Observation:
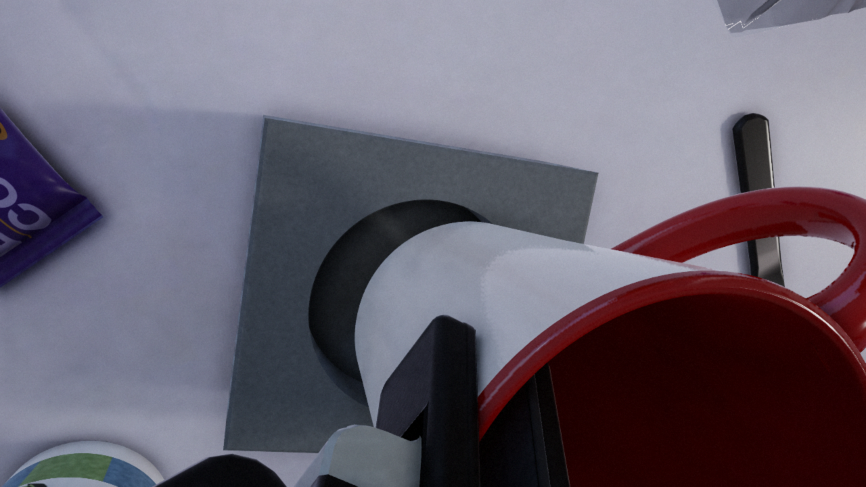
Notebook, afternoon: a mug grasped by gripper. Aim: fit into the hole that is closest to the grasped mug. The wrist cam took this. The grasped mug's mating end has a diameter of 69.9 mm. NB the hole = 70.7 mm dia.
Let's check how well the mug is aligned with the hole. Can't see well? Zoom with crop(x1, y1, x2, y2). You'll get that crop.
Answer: crop(250, 47, 690, 487)
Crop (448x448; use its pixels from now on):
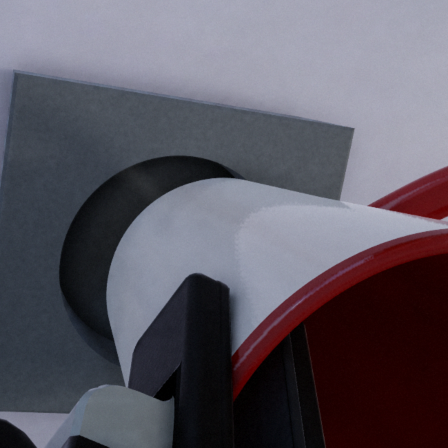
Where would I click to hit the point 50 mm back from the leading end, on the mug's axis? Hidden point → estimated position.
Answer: (280, 349)
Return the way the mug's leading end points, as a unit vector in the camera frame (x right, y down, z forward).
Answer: [-0.28, -0.20, 0.94]
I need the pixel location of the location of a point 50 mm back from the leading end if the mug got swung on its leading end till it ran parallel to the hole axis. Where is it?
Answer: (273, 350)
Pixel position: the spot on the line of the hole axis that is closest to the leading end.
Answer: (179, 274)
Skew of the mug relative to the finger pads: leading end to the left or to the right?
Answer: Left
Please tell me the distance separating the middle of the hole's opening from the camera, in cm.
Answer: 21.2 cm
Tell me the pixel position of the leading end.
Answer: (212, 283)
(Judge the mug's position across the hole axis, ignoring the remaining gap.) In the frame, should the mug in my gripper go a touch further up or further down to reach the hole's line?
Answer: up
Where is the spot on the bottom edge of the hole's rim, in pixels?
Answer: (175, 374)
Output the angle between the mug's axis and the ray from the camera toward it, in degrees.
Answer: 26°
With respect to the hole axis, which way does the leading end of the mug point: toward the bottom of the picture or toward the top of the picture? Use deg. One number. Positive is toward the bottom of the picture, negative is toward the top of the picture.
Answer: 0
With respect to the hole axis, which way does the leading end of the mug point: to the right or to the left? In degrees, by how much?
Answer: Left, 2°
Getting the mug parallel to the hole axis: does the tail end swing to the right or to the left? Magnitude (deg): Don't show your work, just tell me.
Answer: Left, 2°
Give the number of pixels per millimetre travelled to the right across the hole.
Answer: 3.2
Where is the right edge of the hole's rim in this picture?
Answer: (282, 260)
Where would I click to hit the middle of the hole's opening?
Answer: (175, 268)
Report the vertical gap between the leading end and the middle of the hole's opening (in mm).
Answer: 6 mm
